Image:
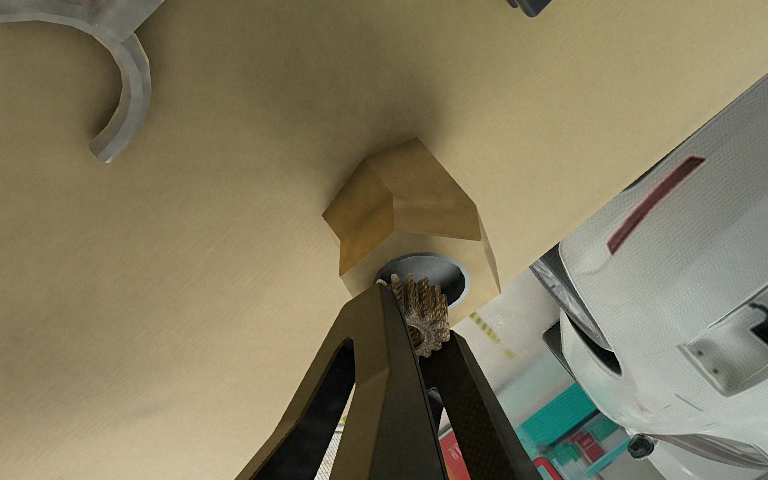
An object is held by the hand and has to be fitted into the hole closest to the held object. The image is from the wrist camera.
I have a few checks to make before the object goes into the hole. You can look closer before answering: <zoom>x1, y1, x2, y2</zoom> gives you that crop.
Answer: <zoom>270, 190, 500, 420</zoom>
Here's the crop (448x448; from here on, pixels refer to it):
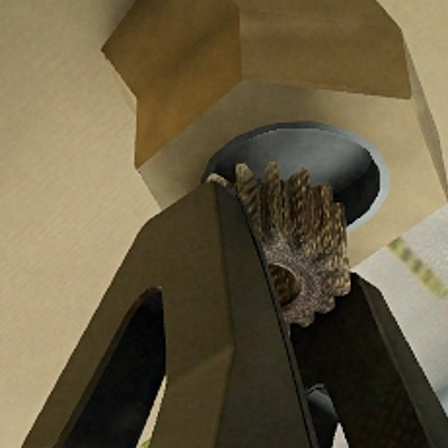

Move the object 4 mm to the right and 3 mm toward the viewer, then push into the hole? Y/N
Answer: No. Tilt the object's back end 5° away from the viewer, pivoting on its leading end. Then make that move, and guide it straight in.
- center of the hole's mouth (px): (295, 186)
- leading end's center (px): (262, 222)
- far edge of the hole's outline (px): (297, 240)
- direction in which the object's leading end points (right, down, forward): [0.00, -0.64, 0.76]
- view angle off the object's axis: 46°
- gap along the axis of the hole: 3 mm
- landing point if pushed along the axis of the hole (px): (261, 205)
